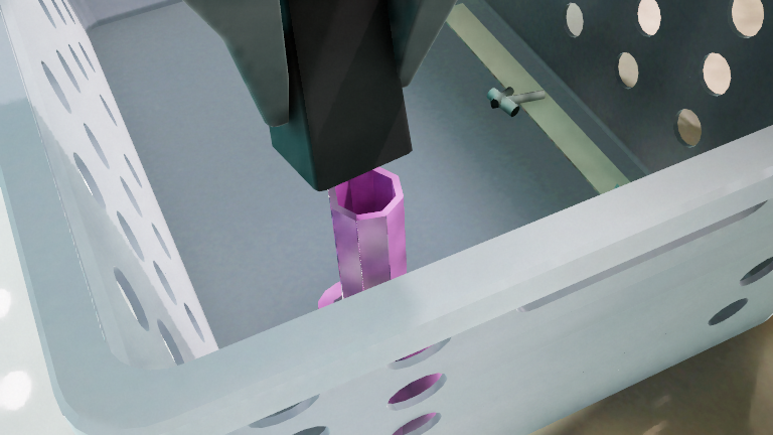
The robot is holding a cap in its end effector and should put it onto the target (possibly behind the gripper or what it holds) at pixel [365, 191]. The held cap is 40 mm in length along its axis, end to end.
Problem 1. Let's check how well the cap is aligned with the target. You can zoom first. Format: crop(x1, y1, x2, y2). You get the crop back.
crop(210, 0, 590, 380)
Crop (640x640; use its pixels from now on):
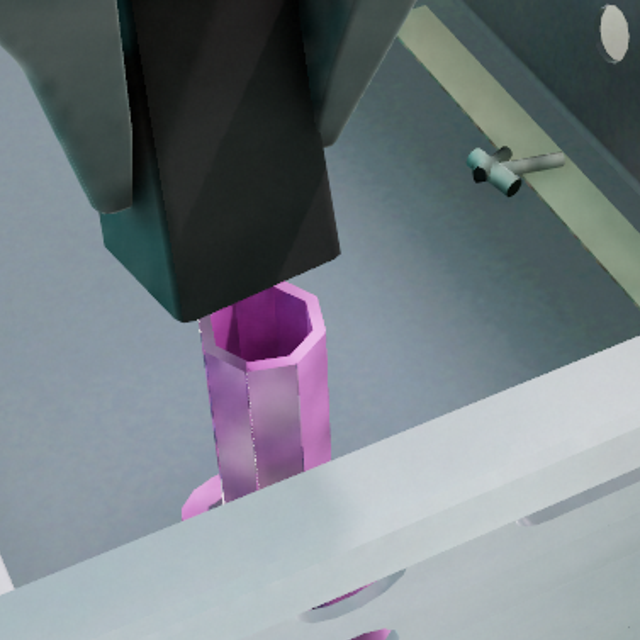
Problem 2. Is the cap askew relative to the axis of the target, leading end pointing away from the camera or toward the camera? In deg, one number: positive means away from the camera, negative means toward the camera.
-9
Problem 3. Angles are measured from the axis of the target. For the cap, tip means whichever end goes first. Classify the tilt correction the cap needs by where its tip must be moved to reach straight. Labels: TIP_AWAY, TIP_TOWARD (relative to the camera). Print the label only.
TIP_AWAY
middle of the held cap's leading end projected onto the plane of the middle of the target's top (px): [231, 345]
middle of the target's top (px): [261, 323]
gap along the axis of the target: 15.5 mm
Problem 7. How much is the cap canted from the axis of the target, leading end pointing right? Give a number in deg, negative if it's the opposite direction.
3
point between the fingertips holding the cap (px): [198, 142]
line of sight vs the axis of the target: 44 deg
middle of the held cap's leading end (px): [219, 246]
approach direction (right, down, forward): [0.04, 0.66, 0.75]
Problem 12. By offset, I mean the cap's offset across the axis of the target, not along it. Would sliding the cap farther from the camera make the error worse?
No
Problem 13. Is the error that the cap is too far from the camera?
No
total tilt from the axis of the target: 10 deg
